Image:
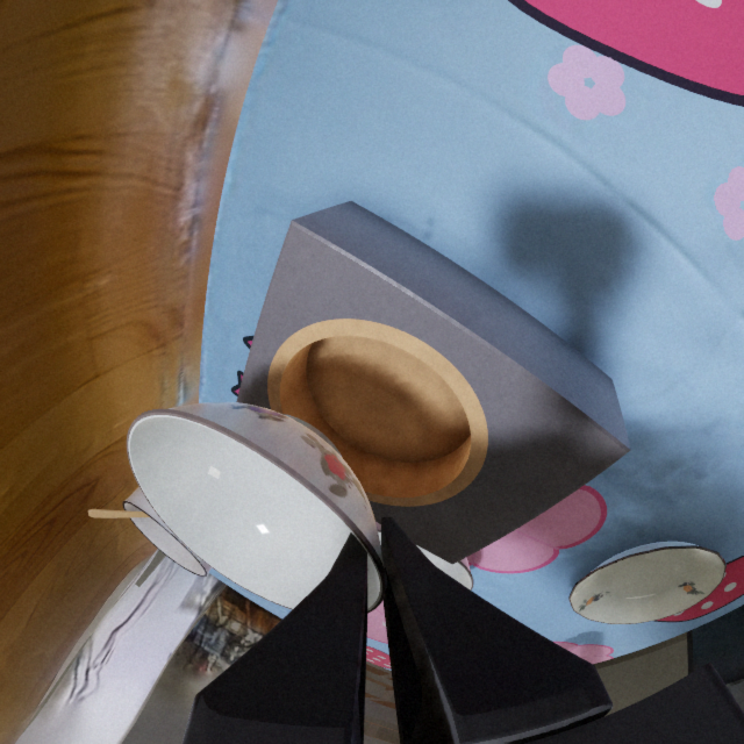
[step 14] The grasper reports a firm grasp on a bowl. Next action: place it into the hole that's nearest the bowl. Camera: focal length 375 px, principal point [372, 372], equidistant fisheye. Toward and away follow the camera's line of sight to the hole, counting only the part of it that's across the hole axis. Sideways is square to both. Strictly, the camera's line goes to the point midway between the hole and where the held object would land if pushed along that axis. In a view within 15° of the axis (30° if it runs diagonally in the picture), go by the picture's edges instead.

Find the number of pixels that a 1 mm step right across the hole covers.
2.6
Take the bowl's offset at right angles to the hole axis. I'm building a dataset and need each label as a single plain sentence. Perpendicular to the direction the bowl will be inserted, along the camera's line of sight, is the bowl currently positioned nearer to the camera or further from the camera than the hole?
It is positioned further from the camera.
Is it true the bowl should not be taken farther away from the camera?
Yes
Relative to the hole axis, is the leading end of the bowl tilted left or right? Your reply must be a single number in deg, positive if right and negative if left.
-1
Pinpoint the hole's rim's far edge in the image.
[332, 475]
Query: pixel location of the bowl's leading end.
[295, 459]
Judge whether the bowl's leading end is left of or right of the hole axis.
left
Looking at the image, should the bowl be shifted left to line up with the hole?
No
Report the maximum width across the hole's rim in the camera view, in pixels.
204
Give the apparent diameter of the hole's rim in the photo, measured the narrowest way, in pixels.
144
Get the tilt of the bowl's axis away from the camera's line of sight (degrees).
53
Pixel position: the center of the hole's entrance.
[368, 428]
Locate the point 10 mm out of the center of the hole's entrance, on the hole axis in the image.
[357, 446]
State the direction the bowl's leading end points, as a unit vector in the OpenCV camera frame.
[0.32, -0.48, 0.81]
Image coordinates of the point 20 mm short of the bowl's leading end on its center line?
[266, 498]
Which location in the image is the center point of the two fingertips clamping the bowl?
[373, 536]
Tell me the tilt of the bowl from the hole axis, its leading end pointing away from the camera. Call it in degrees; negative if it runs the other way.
3
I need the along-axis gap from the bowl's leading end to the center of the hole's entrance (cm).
2.44
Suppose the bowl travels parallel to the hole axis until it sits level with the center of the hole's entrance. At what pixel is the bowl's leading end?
[325, 417]
